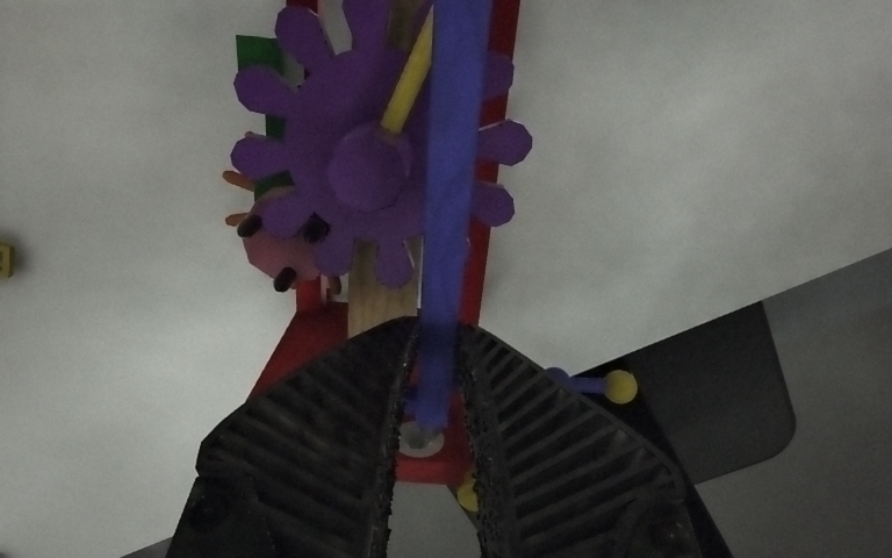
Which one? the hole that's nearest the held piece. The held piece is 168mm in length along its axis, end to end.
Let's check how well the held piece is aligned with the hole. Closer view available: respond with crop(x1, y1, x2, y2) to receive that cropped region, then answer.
crop(310, 310, 540, 540)
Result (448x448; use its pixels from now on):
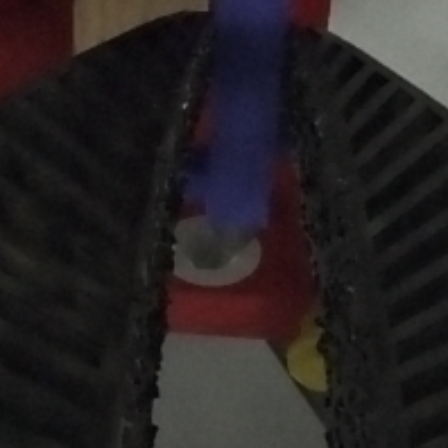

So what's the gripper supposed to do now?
Tilt the held piece's rear end 14° away from the viewer, pivoting on its leading end. Move the held piece 3.3 mm to the left and 7.7 mm away from the viewer. Then slide it straight in.

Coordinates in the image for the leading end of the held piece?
(234, 238)

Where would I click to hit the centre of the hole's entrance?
(210, 250)

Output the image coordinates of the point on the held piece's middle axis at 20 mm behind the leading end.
(241, 142)

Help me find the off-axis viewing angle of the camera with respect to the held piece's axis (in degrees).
35

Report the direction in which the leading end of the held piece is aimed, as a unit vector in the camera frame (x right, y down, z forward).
[-0.06, 0.78, 0.62]

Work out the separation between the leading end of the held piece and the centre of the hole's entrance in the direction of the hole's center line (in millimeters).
9.4

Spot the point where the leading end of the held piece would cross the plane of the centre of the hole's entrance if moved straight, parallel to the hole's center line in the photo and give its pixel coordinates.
(229, 290)
